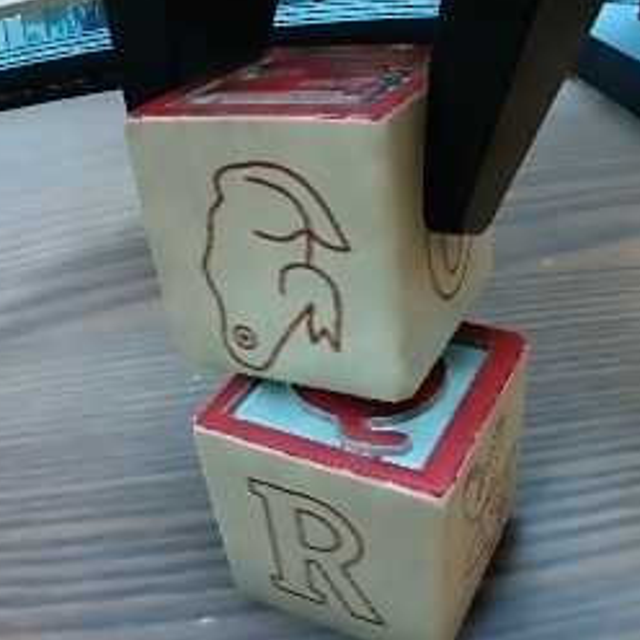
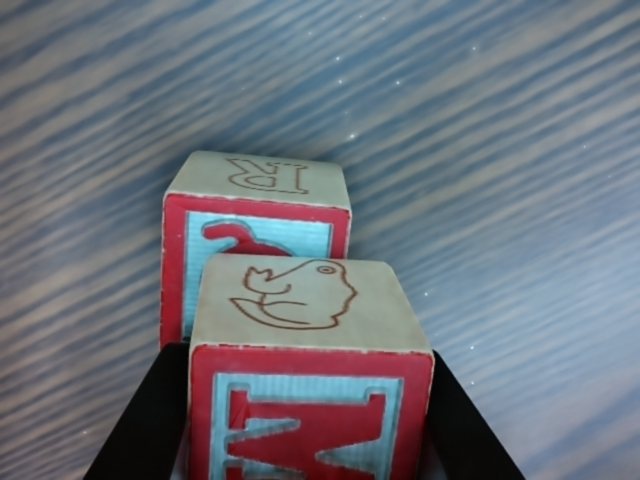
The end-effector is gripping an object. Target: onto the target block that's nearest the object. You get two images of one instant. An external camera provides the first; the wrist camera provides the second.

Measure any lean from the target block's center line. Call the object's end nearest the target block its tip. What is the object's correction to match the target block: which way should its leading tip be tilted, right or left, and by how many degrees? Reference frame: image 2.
Right, 4 degrees

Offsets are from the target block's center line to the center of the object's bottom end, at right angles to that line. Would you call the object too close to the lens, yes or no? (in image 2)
No

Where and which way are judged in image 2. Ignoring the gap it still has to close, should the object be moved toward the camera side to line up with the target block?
Yes

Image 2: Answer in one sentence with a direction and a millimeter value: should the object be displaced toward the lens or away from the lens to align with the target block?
It should be displaced 8.4 mm toward the lens.

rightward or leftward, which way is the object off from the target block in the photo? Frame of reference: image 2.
rightward

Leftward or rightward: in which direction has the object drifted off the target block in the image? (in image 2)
Rightward

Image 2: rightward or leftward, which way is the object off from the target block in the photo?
rightward
